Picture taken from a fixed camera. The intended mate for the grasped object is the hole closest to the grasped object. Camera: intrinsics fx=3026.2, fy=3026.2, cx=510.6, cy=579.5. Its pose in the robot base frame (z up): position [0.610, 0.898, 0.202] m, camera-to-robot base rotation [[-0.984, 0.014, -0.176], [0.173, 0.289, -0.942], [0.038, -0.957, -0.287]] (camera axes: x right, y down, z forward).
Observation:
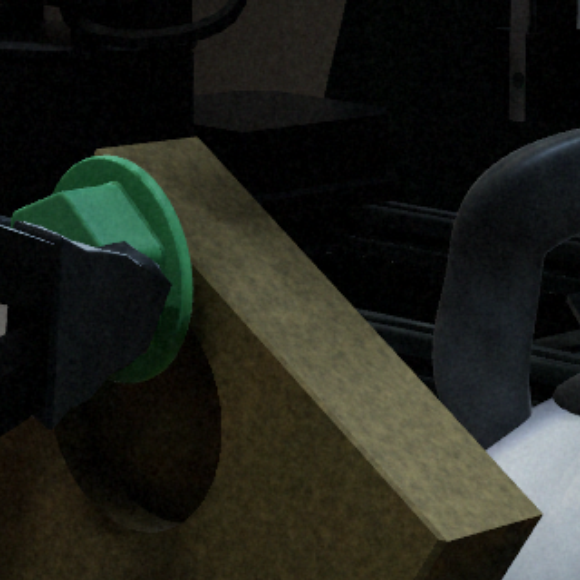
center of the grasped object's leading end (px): (122, 269)
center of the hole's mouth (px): (133, 408)
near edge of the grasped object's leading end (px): (191, 254)
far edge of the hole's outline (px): (52, 421)
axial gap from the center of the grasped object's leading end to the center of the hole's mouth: 4.6 mm
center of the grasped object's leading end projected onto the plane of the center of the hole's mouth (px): (144, 265)

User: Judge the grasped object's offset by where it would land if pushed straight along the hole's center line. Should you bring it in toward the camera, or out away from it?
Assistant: Out away from it

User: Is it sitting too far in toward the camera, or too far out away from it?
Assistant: Too far in toward the camera

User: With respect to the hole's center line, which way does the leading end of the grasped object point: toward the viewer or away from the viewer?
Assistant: toward

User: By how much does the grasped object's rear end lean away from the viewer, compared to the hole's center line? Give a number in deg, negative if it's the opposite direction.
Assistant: 5

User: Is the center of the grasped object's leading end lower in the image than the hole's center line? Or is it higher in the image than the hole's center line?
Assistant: higher

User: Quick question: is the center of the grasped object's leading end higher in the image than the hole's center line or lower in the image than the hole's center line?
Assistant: higher

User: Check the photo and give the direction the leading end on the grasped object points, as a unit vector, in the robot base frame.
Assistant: [-0.82, -0.58, 0.02]

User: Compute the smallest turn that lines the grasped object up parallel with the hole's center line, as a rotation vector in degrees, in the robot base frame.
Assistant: [1, -1, 5]
